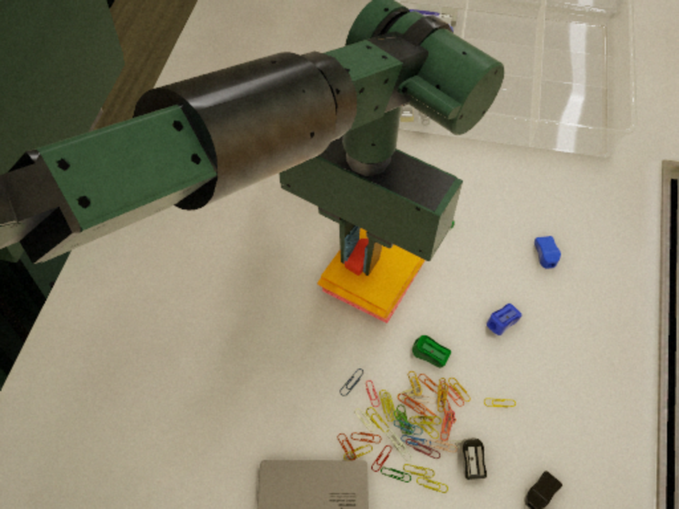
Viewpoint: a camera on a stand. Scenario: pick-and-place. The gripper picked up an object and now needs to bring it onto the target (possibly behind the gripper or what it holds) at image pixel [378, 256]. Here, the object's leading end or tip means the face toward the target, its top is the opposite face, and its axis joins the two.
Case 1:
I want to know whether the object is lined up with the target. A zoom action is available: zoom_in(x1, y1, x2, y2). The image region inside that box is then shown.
zoom_in(240, 120, 510, 390)
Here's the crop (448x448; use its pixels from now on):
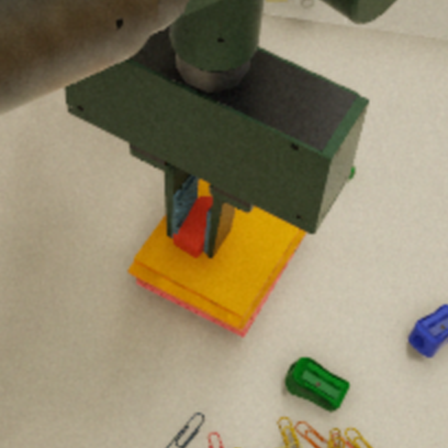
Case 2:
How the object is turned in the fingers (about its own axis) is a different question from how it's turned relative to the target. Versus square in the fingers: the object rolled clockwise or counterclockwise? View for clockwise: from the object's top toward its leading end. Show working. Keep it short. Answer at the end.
Across its leading end, its midline runs from (188, 222) to (214, 239)
Square in the fingers, that would run from (187, 224) to (215, 237)
So it's rolled about 6° clockwise
So: clockwise
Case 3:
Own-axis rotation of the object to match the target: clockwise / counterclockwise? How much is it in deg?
counterclockwise, 6°
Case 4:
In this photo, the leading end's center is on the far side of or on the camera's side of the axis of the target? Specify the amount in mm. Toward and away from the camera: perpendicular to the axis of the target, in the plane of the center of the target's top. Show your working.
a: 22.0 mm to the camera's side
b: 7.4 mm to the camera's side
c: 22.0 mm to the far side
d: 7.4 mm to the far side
Leading end at (201, 230), target at (229, 225)
Gap along the axis ≈ 3.6 mm
Pushed straight on, it lands at (201, 234)
Its miss has a component of 10.3 px towards the camera
Scale that way ≈ 1.39 px/mm
Offset = 10.3 / 1.39 = 7.4 mm
So: b
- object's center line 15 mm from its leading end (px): (201, 219)
